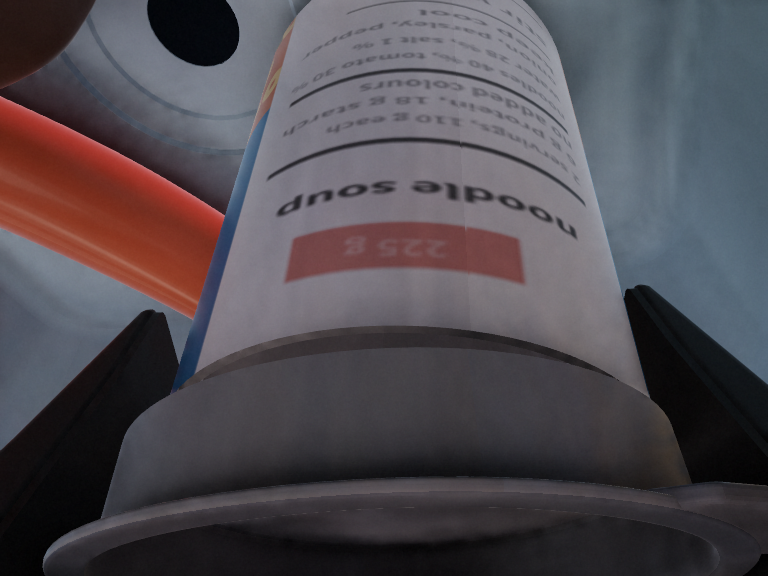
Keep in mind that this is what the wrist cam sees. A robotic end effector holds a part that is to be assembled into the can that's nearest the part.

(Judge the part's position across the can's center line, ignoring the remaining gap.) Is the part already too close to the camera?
Yes

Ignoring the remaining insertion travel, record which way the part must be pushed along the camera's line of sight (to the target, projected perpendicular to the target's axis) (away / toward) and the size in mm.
Away, 8.8 mm

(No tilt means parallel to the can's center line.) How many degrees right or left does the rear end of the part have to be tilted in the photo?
4° left.

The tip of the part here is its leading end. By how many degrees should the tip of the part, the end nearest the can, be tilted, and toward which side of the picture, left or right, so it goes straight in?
4° to the right

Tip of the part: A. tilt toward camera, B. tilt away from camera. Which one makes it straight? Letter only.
B

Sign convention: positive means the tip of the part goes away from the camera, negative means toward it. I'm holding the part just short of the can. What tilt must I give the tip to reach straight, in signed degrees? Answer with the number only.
4

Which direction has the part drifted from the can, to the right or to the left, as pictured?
It has drifted to the left.

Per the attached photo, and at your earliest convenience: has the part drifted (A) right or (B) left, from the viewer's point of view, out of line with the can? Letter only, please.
B
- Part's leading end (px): (397, 477)
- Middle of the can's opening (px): (405, 465)
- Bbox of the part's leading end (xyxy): [121, 344, 673, 540]
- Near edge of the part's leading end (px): (400, 344)
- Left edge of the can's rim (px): (179, 456)
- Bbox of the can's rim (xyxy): [171, 332, 651, 538]
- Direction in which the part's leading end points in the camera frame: [-0.02, -0.81, 0.59]
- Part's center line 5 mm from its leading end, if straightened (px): (395, 521)
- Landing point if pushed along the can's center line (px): (398, 435)
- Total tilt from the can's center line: 5°
